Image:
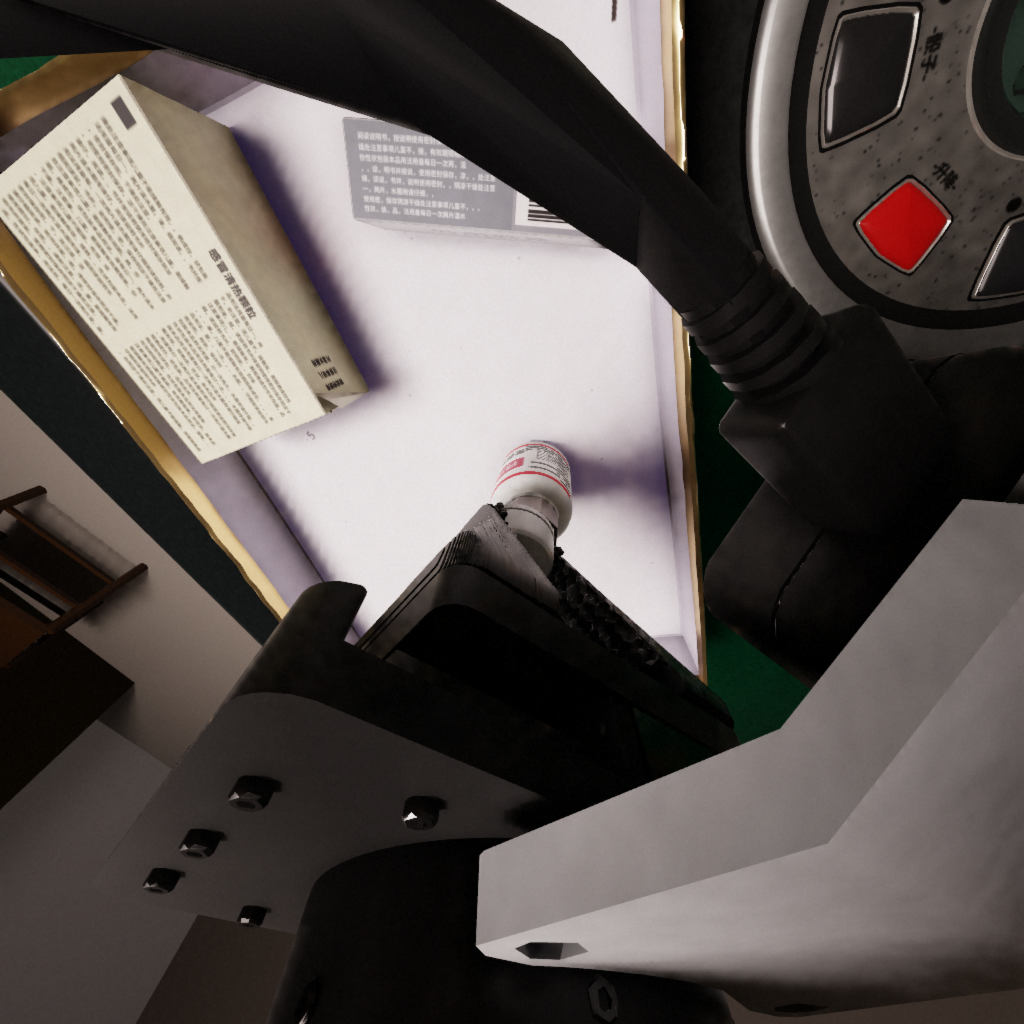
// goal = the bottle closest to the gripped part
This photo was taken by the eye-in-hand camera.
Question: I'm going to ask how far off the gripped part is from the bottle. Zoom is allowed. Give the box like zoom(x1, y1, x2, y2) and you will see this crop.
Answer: zoom(440, 460, 600, 620)
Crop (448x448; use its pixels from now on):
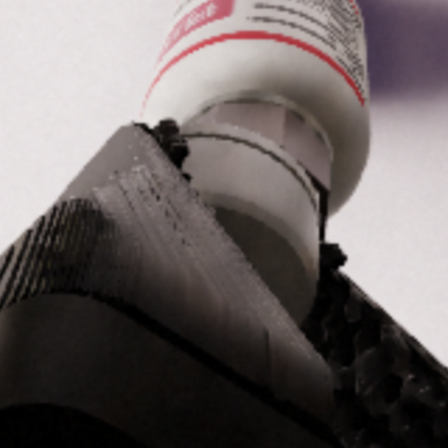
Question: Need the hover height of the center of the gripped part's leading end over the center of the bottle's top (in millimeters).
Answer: 3.3 mm
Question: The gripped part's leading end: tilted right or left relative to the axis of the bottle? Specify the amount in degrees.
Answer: left, 2°
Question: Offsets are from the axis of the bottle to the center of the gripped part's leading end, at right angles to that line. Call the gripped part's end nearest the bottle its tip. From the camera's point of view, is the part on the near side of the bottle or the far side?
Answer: The near side.
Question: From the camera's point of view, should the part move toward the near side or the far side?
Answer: Toward the far side.
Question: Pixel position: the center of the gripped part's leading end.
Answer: [208, 211]
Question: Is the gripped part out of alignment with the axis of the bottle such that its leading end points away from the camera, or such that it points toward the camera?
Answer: toward
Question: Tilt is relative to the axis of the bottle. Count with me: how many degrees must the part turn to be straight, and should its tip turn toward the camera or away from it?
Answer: 5 degrees, away from the camera.
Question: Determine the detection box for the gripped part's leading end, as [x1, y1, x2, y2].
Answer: [99, 119, 319, 291]
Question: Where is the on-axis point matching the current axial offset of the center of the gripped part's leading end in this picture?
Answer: [242, 227]
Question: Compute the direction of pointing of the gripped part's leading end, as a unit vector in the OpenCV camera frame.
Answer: [0.08, -0.58, 0.81]
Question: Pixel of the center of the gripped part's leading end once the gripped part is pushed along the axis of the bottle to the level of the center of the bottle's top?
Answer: [210, 197]
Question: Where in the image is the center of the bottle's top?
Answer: [244, 214]
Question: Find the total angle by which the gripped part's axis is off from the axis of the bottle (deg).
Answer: 5°
